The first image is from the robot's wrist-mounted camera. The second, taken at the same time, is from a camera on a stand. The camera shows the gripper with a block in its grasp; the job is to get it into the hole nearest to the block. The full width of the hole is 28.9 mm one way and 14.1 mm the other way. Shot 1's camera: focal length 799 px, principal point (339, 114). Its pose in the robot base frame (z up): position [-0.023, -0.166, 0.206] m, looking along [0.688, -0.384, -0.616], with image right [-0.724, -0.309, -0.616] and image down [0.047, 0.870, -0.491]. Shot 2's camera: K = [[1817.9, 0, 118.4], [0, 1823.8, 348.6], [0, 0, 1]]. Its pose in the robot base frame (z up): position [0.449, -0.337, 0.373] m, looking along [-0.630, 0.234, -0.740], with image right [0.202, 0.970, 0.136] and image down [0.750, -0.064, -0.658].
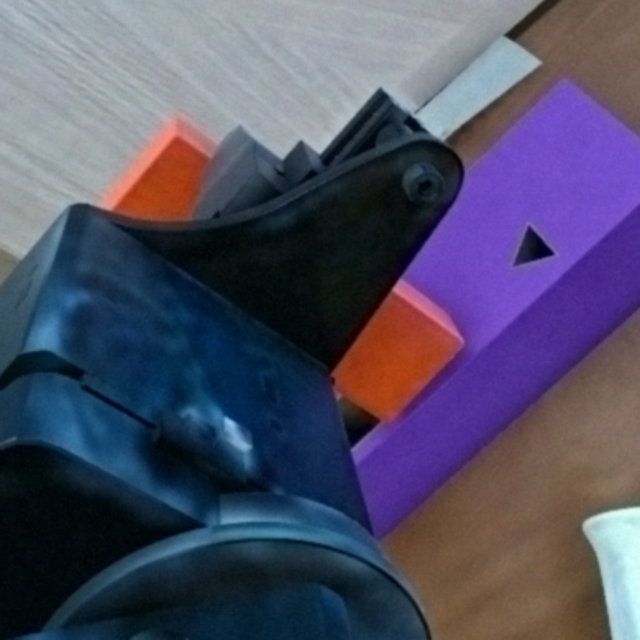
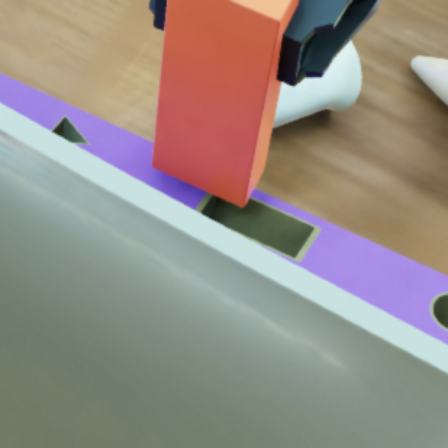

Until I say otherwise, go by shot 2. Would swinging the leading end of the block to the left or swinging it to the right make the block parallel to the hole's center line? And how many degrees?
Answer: 2 degrees left
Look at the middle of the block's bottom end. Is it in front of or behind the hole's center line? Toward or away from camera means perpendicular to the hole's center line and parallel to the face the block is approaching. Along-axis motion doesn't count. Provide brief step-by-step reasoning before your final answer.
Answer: Shot 2: leading end at (207, 169), hole at (257, 221)
Shot 1: leading end at (419, 368), hole at (366, 403)
Let g be the gap along the axis, d the offset away from shot 2's camera, and s the offset to the right in shot 2
s ≈ -16.6 mm
In shot 2 it looks 10.1 mm out along the axis: 0.73 g + 0.68 d + 0.02 s = 10.1
In shot 1 it looks -9.1 mm out along the axis: 0.64 g - 0.73 d + 0.22 s = -9.1
Solving: g = 4.0 mm, d = 11.0 mm
So: Behind
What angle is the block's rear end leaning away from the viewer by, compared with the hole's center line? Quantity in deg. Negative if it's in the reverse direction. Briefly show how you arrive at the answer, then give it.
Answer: Leading end at (207, 169)
50 mm back along its center line: (222, 67)
If it were straight, that would be at (241, 24)
The difference has a component of 37.7 px toward the viewer
At about 2.48 px/mm, that's 37.7 / 2.48 = 15.2 mm
Its rear end leans asin(15.2 / 50) = 18° that way, so its leading end points away from the viewer
So: -18
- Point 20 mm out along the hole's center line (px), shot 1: (318, 381)
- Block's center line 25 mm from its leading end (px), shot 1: (346, 318)
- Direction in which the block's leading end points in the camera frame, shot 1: [0.73, 0.59, 0.35]
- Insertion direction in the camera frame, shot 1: [0.62, 0.49, 0.62]
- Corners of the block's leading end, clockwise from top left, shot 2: (171, 130), (264, 171), (243, 209), (150, 167)
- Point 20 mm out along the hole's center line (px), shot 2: (271, 166)
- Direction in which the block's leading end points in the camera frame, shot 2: [-0.03, 0.42, 0.91]
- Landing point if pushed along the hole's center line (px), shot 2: (204, 180)
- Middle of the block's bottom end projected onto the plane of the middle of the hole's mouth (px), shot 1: (428, 373)
